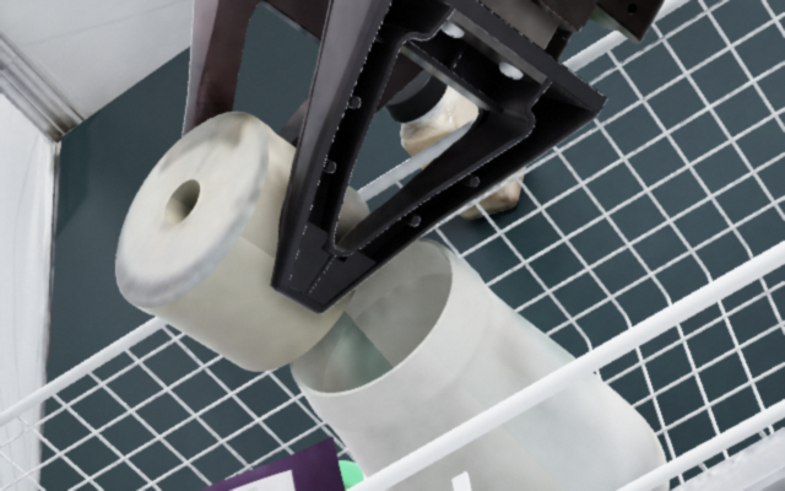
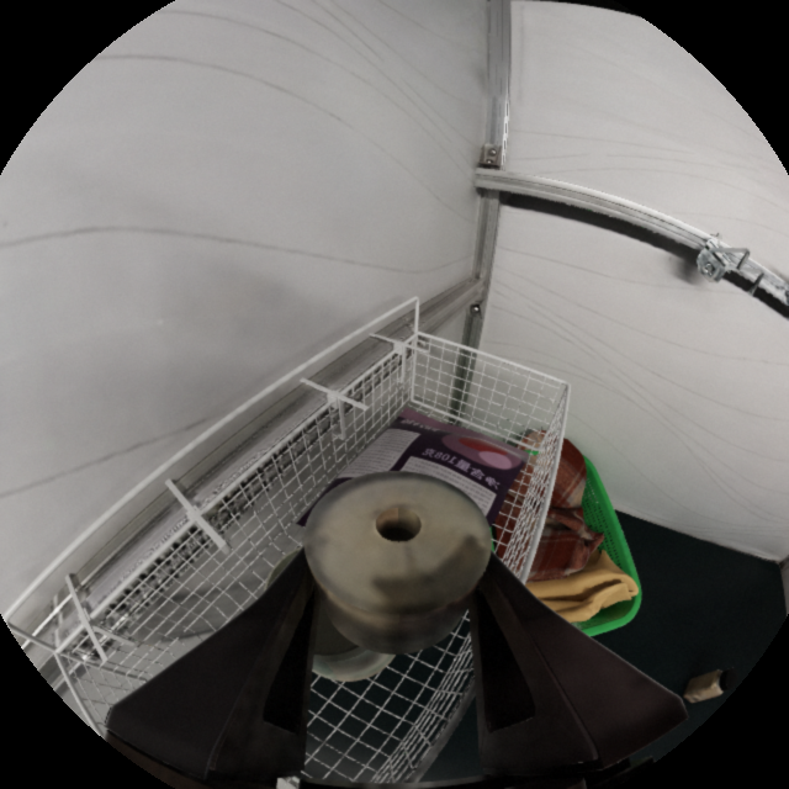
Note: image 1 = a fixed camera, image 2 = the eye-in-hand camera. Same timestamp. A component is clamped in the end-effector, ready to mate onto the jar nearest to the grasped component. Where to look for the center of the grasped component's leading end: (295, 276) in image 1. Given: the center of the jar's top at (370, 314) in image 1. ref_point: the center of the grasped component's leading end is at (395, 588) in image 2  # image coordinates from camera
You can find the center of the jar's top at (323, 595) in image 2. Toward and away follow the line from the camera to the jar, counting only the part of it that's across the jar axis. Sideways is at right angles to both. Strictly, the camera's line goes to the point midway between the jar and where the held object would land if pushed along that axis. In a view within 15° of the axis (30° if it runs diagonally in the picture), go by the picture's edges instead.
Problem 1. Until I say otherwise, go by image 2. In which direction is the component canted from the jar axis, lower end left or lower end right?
Left
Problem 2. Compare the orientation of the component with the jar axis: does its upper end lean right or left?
Right
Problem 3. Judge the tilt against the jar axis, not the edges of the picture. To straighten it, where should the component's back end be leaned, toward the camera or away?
It should be leaned toward the camera.
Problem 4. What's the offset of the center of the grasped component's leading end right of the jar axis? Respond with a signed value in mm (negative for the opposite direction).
25
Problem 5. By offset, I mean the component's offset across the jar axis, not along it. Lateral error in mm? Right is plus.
25 mm
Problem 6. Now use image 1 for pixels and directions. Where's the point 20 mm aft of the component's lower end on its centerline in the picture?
(234, 236)
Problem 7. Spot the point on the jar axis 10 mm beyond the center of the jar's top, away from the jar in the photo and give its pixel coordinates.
(345, 287)
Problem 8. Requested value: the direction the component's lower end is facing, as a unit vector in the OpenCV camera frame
[0.67, 0.47, 0.57]
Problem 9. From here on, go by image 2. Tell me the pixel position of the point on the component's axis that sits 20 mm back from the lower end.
(396, 558)
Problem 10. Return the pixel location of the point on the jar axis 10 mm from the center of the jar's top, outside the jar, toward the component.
(318, 587)
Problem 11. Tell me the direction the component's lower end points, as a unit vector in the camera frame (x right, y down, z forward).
[-0.02, 0.90, 0.43]
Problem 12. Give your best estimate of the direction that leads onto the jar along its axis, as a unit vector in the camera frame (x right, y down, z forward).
[-0.03, 0.80, 0.61]
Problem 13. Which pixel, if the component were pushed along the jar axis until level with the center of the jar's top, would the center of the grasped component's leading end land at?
(394, 593)
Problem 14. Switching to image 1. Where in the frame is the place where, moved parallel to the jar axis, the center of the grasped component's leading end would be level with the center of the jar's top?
(309, 291)
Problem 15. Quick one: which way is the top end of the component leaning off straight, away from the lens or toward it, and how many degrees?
Toward the lens, 2.2°
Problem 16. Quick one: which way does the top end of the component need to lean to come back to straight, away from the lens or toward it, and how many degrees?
Away from the lens, 2.2°
